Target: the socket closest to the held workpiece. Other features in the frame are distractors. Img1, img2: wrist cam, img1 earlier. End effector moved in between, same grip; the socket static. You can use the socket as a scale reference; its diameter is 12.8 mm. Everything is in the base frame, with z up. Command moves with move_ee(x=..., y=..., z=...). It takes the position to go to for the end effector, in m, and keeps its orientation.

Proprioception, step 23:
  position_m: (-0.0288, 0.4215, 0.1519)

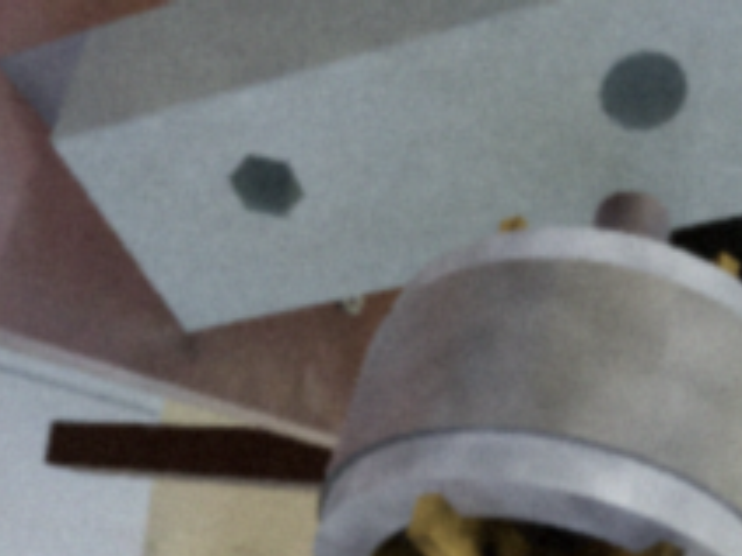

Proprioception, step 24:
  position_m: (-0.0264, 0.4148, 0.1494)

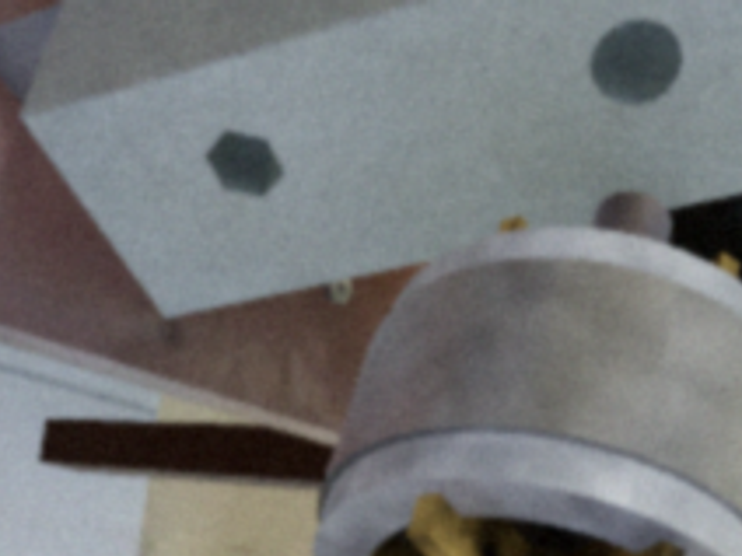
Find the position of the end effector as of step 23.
(-0.0288, 0.4215, 0.1519)

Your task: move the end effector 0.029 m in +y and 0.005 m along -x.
move_ee(x=-0.0314, y=0.4438, z=0.1494)
